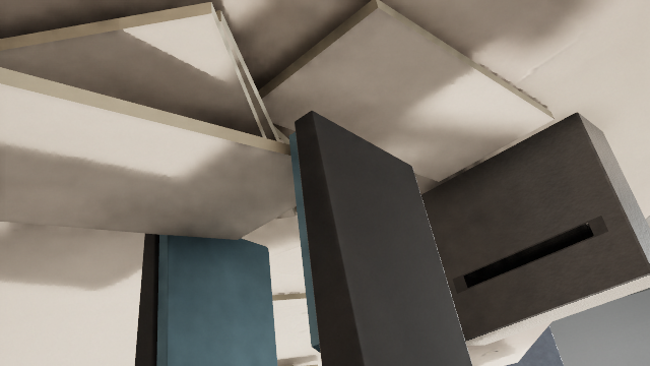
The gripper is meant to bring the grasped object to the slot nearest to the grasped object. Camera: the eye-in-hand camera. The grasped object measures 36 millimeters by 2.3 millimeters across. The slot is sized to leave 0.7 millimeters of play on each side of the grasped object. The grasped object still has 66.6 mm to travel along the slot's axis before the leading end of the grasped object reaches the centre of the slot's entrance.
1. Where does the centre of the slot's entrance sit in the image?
[524, 257]

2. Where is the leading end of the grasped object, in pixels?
[290, 203]

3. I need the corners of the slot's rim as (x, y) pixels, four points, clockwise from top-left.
[463, 275], [588, 222], [594, 235], [467, 288]

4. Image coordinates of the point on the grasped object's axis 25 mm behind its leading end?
[200, 189]

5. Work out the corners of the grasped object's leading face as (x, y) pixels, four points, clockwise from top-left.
[233, 231], [353, 161], [356, 171], [235, 240]

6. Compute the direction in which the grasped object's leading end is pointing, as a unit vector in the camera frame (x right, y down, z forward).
[0.62, 0.13, 0.77]

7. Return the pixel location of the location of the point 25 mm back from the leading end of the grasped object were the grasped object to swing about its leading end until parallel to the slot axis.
[197, 183]

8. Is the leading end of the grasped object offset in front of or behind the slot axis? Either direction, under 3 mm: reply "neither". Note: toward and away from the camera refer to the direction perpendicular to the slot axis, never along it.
Behind

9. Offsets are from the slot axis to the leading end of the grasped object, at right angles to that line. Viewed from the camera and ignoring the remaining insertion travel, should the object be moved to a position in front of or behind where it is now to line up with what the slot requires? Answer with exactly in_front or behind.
in_front

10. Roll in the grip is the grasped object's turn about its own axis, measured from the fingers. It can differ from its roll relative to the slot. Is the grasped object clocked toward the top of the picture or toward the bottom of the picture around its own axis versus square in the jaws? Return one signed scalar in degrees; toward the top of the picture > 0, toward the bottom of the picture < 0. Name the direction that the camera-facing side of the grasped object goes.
1

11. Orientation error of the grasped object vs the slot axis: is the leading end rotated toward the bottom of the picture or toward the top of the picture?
Up

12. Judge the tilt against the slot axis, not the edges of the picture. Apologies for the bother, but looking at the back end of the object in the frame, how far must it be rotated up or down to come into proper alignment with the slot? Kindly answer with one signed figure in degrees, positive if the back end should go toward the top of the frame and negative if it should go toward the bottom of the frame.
+2°

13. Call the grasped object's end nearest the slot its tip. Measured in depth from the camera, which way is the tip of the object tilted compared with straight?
Away from the camera

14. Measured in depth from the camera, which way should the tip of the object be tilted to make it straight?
Toward the camera
